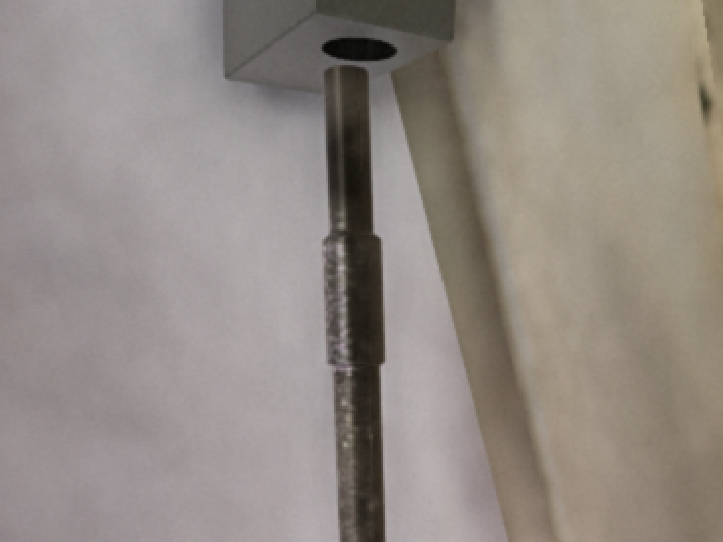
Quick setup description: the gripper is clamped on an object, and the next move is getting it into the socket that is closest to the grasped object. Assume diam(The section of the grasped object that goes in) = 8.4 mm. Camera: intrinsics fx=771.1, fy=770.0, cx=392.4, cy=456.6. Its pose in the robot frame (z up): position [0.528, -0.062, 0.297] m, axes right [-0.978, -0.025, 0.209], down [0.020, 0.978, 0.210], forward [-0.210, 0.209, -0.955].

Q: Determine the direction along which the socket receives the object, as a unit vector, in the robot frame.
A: [0.00, -1.00, 0.00]

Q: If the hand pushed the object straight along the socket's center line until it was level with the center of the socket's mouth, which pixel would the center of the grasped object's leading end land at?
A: (345, 47)

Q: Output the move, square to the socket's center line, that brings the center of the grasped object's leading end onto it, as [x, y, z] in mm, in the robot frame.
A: [-2.7, 0.0, -1.0]

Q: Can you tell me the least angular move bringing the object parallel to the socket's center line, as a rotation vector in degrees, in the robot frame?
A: [-4, 0, -2]

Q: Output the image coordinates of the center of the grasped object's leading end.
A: (345, 72)

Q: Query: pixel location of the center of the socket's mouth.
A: (359, 50)

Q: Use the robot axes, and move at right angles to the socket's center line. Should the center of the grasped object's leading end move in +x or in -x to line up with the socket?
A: -x

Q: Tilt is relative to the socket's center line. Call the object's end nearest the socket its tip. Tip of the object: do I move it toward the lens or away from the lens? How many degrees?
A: Toward the lens, 3.9°

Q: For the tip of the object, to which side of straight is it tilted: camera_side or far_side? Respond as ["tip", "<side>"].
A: ["tip", "far_side"]

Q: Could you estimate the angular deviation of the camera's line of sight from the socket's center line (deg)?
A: 74.3 degrees

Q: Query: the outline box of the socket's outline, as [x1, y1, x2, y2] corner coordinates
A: [321, 37, 397, 61]

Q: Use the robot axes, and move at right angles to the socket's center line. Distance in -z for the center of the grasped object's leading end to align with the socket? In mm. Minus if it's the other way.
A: +1.0

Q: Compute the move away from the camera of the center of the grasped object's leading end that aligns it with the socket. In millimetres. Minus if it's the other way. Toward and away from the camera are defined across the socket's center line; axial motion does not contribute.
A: +1.4

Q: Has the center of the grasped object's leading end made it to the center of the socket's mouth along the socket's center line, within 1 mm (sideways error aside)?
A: No

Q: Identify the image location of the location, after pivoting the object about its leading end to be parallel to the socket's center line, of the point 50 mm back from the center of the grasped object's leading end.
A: (342, 344)

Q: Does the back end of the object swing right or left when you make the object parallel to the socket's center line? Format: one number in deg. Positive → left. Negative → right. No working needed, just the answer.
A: +2.9

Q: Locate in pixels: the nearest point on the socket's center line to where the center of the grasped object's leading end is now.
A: (358, 74)

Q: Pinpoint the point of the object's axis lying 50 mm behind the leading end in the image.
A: (355, 345)

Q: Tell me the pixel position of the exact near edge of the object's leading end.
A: (345, 63)

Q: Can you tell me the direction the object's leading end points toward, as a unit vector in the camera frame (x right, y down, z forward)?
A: [-0.03, -0.99, -0.14]
